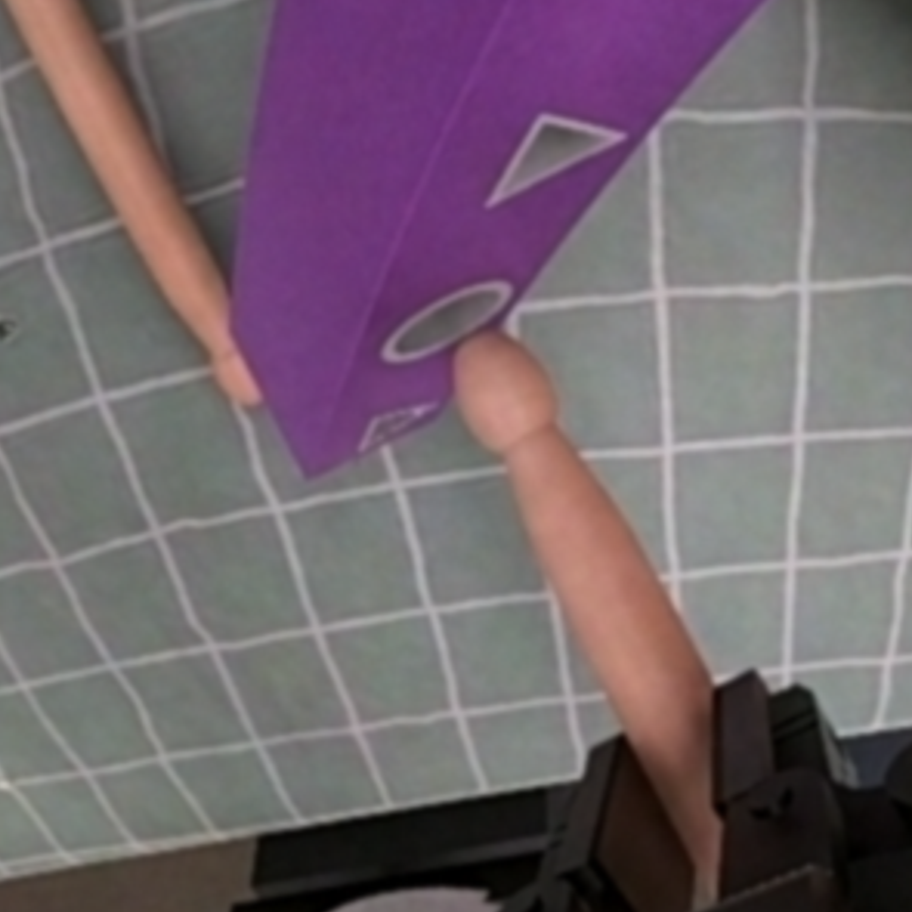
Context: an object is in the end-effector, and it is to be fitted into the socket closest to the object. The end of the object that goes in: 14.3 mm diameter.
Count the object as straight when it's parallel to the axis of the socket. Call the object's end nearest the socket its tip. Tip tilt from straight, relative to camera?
5° away from the camera.

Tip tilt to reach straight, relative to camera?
5° toward the camera.

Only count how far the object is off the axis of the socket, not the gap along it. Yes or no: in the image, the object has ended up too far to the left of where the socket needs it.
No

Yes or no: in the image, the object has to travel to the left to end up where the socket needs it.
Yes

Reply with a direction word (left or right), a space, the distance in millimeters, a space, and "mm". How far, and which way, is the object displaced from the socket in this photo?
right 2.6 mm
